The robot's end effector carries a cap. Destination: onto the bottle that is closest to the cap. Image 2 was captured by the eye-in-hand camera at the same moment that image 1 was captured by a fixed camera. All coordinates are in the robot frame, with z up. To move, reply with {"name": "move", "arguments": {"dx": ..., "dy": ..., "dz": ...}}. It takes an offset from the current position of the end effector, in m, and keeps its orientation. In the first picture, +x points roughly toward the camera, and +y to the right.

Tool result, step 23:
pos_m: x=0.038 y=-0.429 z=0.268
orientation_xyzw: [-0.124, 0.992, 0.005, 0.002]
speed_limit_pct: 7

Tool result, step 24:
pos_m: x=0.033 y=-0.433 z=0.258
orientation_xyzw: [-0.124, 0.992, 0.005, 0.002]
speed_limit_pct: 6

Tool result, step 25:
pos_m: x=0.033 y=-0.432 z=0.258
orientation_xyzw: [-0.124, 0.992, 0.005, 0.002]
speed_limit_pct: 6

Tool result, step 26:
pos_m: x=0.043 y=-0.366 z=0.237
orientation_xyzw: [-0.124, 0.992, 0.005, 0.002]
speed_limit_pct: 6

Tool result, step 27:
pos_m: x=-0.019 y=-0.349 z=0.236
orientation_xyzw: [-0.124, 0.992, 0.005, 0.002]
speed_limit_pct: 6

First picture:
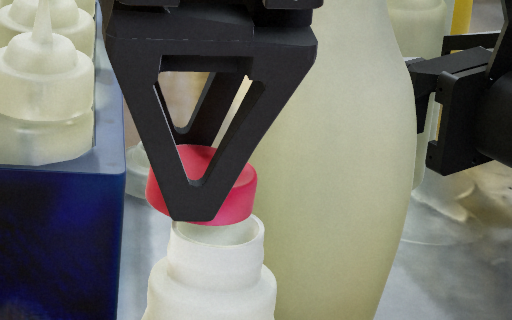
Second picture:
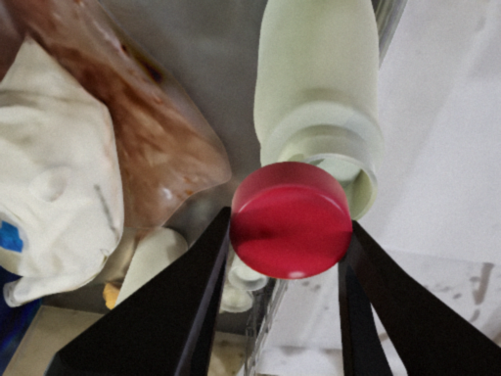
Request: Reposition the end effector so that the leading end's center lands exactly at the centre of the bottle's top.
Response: {"name": "move", "arguments": {"dx": 0.010, "dy": 0.008, "dz": -0.003}}

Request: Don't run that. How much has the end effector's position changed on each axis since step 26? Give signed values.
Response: x=-0.062 y=0.017 z=-0.001
